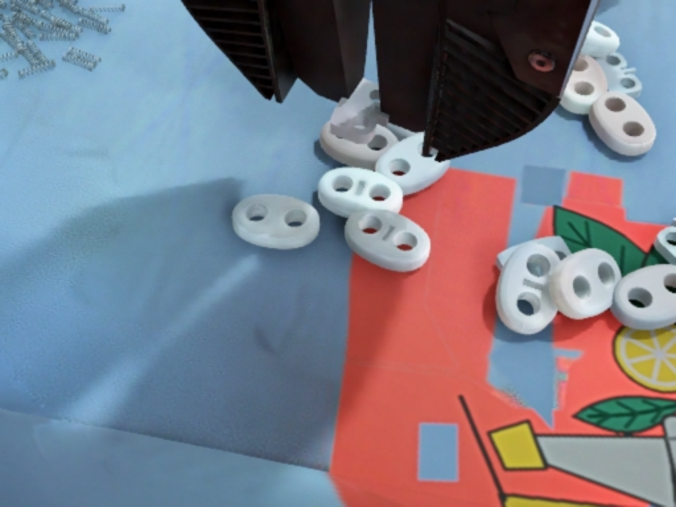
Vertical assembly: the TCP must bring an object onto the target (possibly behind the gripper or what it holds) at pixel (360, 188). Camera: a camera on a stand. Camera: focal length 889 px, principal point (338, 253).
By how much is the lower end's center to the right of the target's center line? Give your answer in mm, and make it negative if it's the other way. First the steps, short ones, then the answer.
Lower end at (363, 116), target at (360, 188)
Gap along the axis ≈ 25.6 mm
Pushed straight on, it lands at (361, 188)
Its miss has a component of 1.6 px right
Scale that way ≈ 3.82 px/mm
Offset = 1.6 / 3.82 = 0.4 mm
Final answer: 0.4
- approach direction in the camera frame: [0.01, 0.60, 0.80]
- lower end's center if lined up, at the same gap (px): (361, 117)
